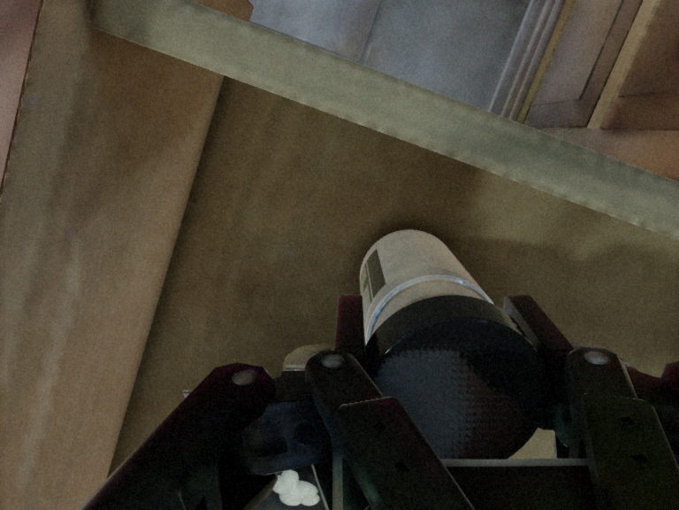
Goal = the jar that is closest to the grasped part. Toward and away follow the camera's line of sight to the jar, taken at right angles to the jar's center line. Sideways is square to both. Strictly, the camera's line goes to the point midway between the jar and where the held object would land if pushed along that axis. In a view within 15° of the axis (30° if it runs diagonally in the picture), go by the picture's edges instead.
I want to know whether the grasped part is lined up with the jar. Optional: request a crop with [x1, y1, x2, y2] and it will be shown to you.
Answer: [320, 170, 660, 510]
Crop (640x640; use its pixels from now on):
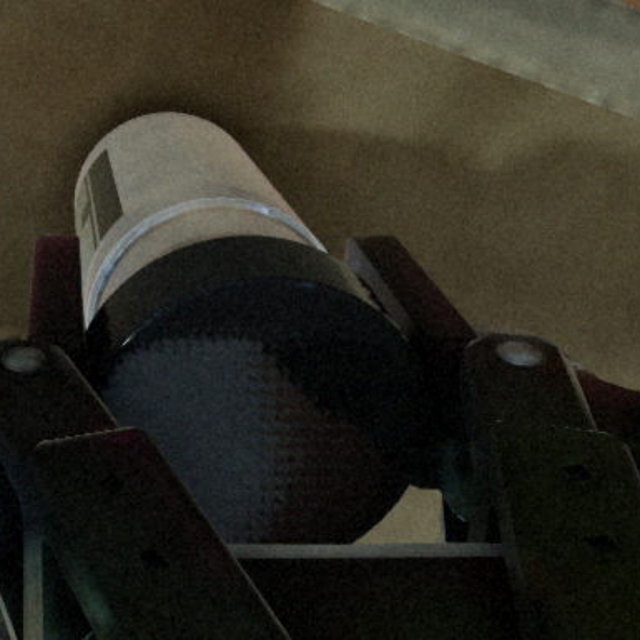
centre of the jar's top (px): [230, 357]
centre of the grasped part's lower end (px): [234, 383]
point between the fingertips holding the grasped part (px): [204, 286]
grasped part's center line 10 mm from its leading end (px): [251, 427]
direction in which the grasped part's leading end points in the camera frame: [-0.03, -0.35, 0.94]
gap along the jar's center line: 15.0 mm
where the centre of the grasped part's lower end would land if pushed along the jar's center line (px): [218, 340]
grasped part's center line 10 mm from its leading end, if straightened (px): [247, 417]
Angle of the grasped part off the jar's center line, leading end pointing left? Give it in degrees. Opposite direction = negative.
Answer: 0
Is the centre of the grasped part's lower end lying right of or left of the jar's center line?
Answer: left
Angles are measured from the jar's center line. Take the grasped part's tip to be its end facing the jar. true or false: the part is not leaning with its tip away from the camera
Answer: true
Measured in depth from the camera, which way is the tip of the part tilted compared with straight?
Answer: Toward the camera
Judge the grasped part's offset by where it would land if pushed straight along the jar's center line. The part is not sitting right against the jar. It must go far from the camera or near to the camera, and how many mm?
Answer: Far from the camera, by 3.2 mm.
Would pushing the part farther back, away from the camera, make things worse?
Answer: No
